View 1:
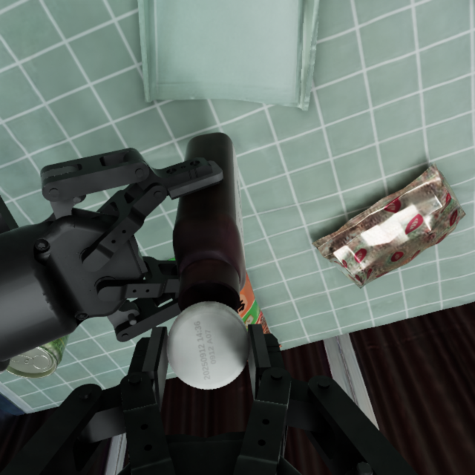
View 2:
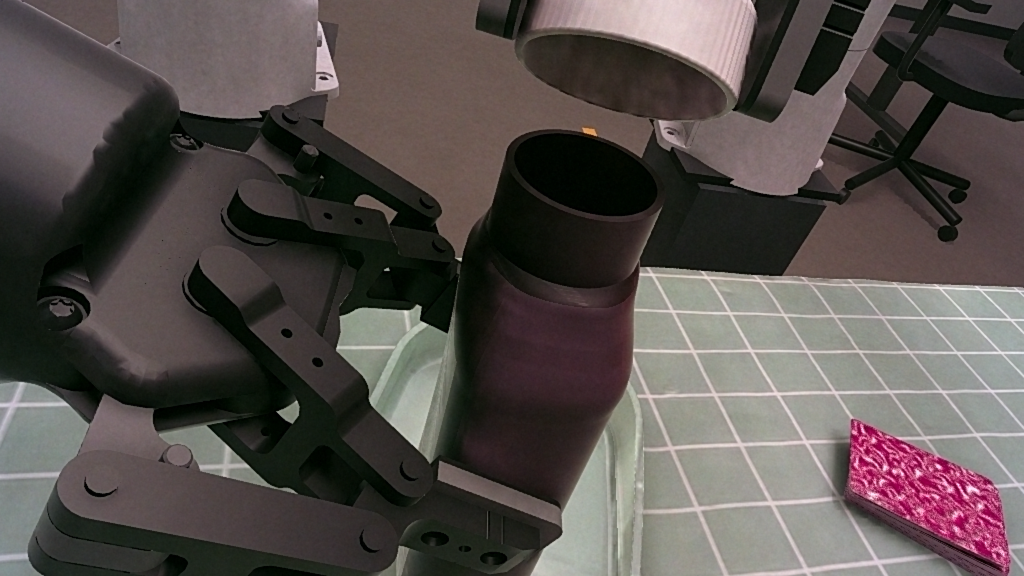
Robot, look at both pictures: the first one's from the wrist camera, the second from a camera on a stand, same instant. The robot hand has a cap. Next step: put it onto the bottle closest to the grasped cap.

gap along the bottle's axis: 22.3 mm
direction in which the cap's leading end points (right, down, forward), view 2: [-0.28, 0.96, 0.02]
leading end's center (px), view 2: (621,82)

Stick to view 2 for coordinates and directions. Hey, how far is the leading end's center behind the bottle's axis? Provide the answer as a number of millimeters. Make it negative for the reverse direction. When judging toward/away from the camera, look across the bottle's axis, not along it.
-5.1
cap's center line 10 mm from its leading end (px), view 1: (208,345)
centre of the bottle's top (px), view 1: (209,302)

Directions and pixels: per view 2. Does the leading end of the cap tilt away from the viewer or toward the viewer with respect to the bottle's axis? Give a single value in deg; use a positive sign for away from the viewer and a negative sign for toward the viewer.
-38
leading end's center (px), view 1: (208,340)
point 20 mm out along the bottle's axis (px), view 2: (617,82)
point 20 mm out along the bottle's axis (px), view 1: (208,330)
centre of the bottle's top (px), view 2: (586,171)
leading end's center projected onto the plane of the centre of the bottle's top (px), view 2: (585,183)
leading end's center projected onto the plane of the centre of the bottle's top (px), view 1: (209,309)
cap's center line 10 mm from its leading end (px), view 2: (637,29)
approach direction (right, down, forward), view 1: [-0.04, -0.61, 0.79]
